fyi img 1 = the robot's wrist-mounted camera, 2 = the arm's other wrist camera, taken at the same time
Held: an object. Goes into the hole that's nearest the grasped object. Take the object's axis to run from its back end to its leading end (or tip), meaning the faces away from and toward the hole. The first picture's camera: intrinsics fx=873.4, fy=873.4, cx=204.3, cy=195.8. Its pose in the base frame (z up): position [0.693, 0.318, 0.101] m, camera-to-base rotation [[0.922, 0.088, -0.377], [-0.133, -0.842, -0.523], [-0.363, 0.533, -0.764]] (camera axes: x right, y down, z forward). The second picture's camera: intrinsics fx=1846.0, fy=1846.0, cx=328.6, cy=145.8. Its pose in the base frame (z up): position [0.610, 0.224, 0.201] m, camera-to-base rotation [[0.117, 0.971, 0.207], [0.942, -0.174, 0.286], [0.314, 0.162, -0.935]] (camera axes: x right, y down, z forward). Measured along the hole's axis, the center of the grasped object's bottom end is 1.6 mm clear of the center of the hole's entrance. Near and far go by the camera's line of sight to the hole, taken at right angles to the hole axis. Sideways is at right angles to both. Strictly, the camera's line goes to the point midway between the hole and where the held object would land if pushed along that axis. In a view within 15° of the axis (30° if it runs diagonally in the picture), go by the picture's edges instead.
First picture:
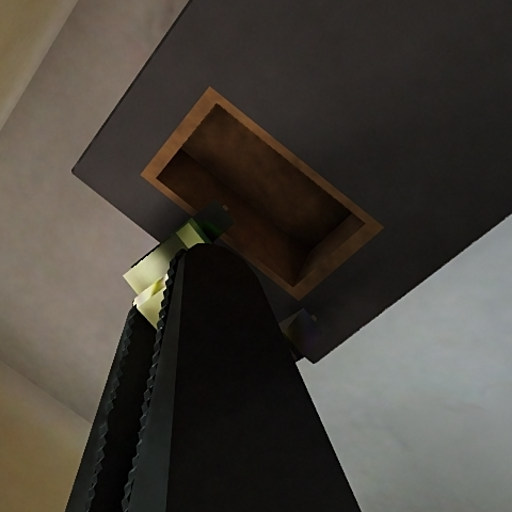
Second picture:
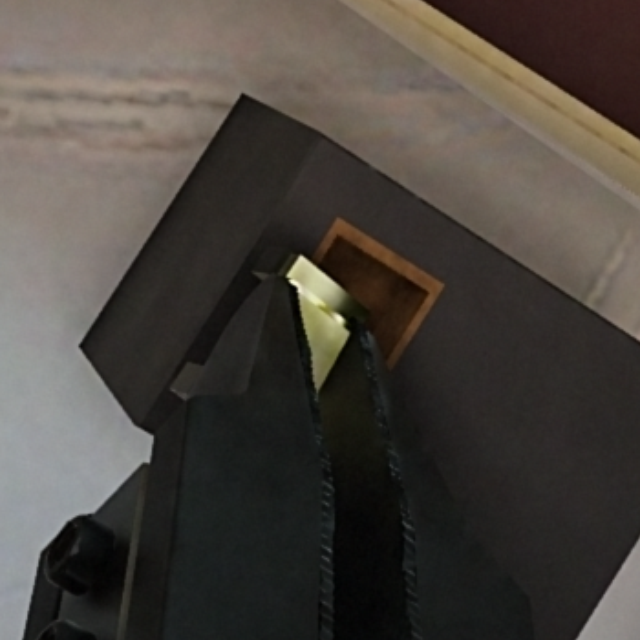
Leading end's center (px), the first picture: (244, 279)
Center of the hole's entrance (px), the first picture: (256, 200)
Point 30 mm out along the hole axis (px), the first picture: (120, 430)
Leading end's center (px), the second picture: (252, 346)
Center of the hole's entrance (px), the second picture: (335, 340)
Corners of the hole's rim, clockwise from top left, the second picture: (337, 234), (429, 292), (334, 444), (239, 389)
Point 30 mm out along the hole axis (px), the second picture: (451, 434)
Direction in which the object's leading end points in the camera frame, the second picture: [-0.42, 0.00, 0.91]
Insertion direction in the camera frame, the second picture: [-0.31, -0.16, 0.94]
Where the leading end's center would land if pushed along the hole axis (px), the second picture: (248, 341)
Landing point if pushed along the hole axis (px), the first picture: (249, 270)
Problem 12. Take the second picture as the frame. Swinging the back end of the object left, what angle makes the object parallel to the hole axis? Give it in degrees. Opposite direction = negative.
6.8
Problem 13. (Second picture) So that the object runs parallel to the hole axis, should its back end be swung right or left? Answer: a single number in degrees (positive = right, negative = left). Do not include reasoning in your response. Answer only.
-6.8
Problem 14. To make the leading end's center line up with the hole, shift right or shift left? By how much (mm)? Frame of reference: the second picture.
Right, 8.9 mm
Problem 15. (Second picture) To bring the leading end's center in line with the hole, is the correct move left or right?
Right
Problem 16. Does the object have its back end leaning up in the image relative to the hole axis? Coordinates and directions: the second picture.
Yes
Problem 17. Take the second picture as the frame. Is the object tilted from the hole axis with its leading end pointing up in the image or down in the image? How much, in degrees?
Down, 9.1°
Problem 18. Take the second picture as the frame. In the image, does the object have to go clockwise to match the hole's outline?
No.
